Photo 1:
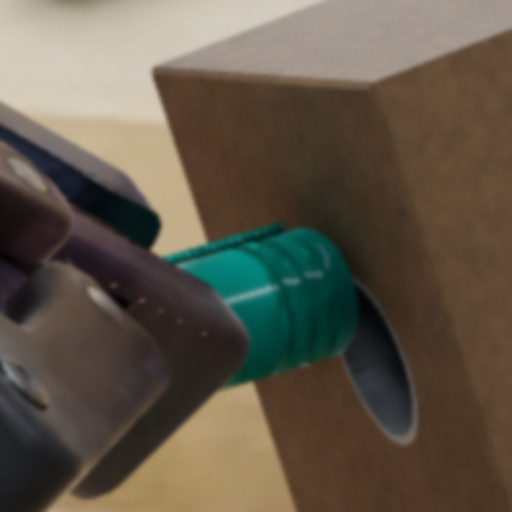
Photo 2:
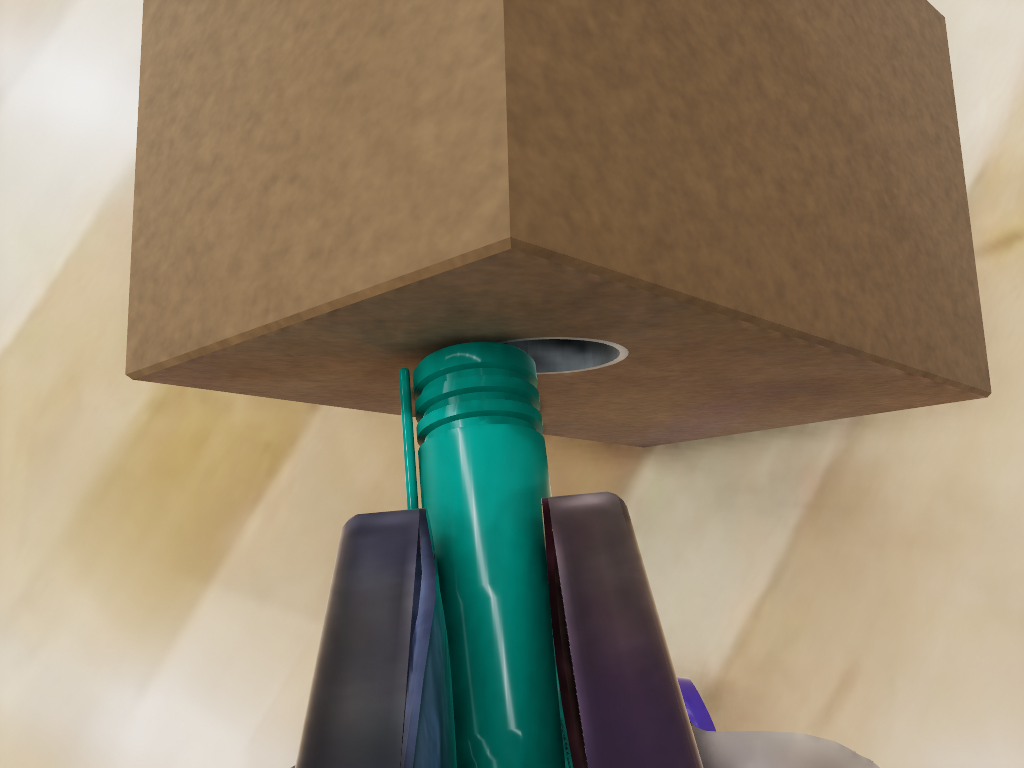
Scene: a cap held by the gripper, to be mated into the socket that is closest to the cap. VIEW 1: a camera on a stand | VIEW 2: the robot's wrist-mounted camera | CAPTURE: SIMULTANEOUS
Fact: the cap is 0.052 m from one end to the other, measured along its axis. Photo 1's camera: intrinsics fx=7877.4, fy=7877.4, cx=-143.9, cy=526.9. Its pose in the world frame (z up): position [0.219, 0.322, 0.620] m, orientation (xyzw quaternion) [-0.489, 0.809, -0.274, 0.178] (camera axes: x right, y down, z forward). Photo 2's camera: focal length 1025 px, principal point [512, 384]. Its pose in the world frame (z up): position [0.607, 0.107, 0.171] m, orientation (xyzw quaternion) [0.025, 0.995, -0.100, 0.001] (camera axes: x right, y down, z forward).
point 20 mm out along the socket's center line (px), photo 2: [541, 558]
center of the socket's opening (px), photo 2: [534, 357]
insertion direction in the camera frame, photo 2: [-0.03, -0.98, 0.20]
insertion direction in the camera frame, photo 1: [0.90, -0.36, 0.26]
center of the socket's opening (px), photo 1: [367, 350]
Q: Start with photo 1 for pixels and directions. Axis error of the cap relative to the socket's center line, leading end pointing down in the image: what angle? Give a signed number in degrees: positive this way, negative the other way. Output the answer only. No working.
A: 3
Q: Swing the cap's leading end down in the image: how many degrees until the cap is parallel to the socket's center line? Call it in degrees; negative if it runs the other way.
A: -3
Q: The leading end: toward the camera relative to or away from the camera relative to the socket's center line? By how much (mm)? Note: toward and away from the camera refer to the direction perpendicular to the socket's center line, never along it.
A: 2 mm away
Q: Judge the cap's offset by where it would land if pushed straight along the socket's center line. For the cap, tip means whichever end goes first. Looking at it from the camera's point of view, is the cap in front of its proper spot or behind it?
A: behind
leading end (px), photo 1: [317, 284]
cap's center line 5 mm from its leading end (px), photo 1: [272, 298]
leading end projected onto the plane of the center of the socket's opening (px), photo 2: [465, 352]
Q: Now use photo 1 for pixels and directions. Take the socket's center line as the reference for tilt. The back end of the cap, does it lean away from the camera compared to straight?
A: No
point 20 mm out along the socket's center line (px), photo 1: [170, 428]
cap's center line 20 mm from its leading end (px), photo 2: [487, 569]
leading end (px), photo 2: [466, 368]
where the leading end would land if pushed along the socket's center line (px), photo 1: [333, 278]
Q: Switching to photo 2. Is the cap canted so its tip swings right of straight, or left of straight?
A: Left
